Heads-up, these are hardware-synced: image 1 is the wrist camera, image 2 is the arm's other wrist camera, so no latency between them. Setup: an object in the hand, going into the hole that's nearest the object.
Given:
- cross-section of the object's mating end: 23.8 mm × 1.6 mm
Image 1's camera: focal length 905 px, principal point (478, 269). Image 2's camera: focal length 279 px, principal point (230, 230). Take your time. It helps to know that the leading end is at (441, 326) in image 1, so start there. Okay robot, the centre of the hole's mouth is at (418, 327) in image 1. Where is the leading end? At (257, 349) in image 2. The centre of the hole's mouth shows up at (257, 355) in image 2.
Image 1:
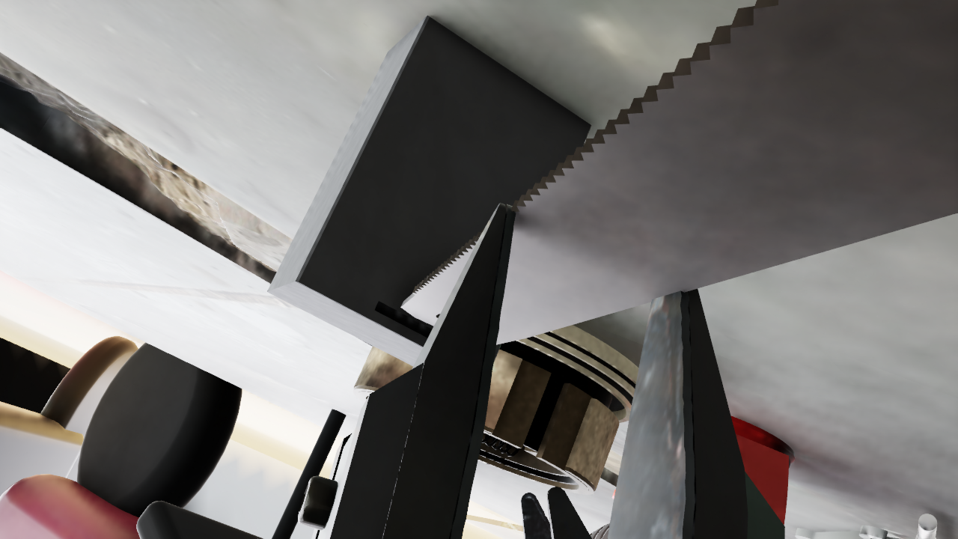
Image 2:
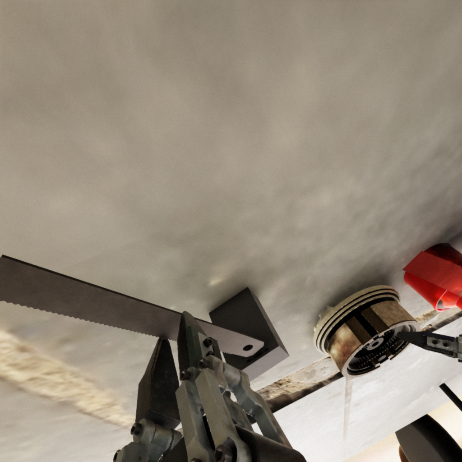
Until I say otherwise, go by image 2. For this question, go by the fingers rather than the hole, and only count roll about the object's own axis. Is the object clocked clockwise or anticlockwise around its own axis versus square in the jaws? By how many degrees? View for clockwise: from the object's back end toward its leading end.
6.9° clockwise
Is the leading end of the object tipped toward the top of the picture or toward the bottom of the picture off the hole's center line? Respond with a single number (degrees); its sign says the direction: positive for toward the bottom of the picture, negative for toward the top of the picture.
-7.7
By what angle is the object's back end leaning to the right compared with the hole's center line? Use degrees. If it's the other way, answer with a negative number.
-10.3
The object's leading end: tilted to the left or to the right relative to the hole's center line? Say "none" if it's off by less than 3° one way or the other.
right
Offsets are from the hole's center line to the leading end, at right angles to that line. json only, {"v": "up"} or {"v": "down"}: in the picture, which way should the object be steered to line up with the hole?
{"v": "down"}
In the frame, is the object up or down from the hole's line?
It's up from the line in the frame.
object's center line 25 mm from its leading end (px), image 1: (462, 315)
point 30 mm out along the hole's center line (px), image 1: (470, 321)
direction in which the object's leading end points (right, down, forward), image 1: [-0.23, 0.15, 0.96]
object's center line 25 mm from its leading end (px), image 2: (242, 345)
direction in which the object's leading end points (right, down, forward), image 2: [0.61, 0.43, 0.66]
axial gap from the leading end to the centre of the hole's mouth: 4.7 mm
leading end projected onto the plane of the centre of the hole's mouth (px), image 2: (259, 351)
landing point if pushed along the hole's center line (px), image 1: (434, 327)
